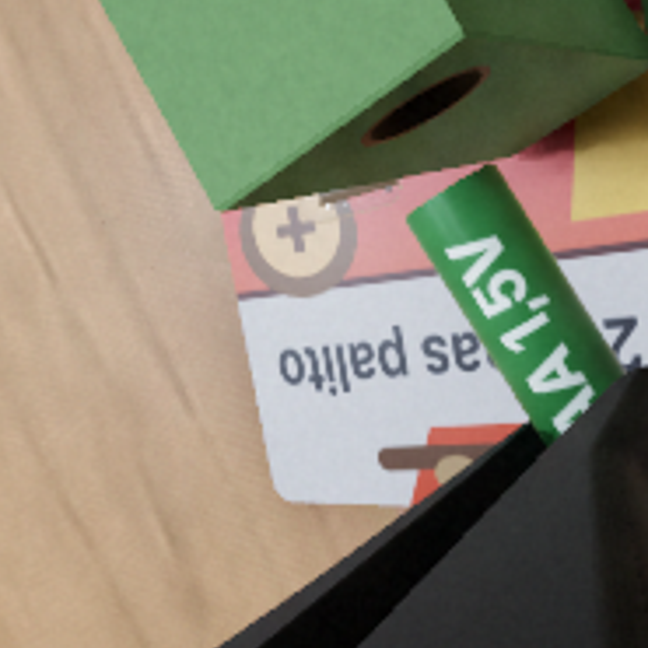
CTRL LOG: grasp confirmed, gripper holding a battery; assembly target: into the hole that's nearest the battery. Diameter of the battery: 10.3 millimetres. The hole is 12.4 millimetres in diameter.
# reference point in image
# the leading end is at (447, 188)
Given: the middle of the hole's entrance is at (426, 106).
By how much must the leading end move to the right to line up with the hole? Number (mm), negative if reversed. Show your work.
Leading end at (447, 188), hole at (426, 106)
Gap along the axis ≈ 7.8 mm
Pushed straight in, it lands at (407, 118)
Its miss has a component of 22.0 px to the left
Scale that way ≈ 10.44 px/mm
Offset = 22.0 / 10.44 = 2.1 mm
So: 2.1
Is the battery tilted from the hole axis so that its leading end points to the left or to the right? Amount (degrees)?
2° left
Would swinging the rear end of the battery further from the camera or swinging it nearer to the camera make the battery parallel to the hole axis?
nearer
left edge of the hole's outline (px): (370, 139)
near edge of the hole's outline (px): (419, 94)
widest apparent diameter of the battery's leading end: 107 px
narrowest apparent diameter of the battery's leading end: 5 px
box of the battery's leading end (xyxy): [402, 159, 492, 217]
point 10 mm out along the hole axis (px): (477, 196)
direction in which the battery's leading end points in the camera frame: [-0.53, -0.85, -0.01]
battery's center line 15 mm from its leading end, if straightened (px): (525, 325)
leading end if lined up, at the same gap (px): (466, 177)
